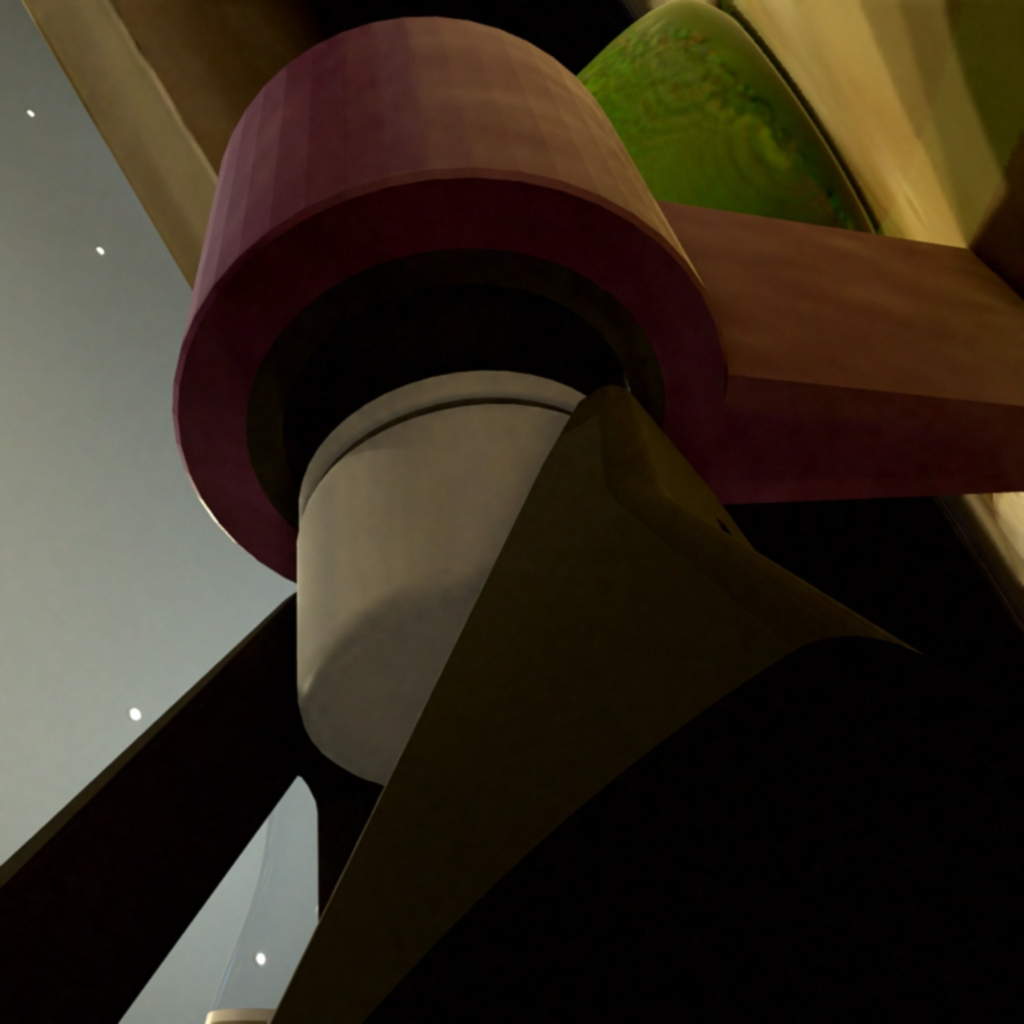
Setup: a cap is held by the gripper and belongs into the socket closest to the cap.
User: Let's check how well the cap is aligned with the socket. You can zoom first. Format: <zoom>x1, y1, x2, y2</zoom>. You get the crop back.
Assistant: <zoom>140, 110, 730, 700</zoom>
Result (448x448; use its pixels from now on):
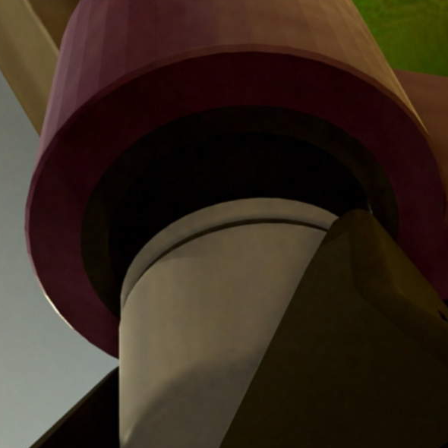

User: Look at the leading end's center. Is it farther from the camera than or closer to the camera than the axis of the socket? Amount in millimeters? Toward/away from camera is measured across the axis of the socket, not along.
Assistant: farther, 4.5 mm

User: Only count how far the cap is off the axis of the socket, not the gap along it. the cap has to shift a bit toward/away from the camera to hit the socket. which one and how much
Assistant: toward, 4.5 mm

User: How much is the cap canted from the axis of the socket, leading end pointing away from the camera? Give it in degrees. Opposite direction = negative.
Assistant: -3

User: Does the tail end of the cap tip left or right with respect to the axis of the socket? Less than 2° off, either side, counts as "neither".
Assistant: neither

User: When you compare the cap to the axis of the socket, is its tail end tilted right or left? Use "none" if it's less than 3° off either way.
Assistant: none
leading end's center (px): (250, 297)
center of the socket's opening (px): (244, 250)
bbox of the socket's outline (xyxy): [108, 132, 373, 341]
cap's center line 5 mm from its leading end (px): (256, 328)
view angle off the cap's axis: 47°
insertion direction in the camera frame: [-0.14, -0.69, 0.71]
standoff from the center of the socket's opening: 3.5 mm
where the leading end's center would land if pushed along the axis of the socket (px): (247, 278)
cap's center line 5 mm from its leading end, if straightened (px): (255, 327)
